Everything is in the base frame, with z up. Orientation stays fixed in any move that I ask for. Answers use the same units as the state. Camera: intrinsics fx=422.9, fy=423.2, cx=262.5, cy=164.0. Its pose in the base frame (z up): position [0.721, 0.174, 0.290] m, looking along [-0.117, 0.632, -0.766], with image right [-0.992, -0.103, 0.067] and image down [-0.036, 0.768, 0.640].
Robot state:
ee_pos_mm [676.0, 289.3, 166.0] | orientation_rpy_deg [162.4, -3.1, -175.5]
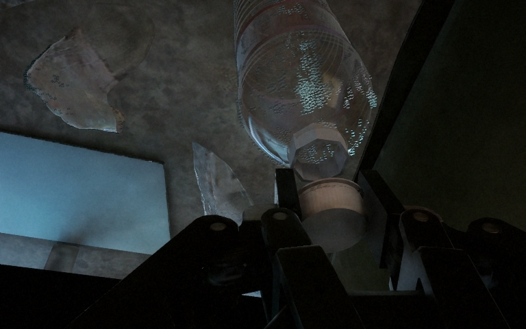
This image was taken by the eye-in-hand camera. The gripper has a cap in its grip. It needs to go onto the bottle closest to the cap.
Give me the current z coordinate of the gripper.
166.0 mm
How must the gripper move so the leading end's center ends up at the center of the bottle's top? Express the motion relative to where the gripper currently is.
[1.0, -7.5, -16.7]
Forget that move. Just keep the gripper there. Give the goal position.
[676.0, 289.3, 166.0]
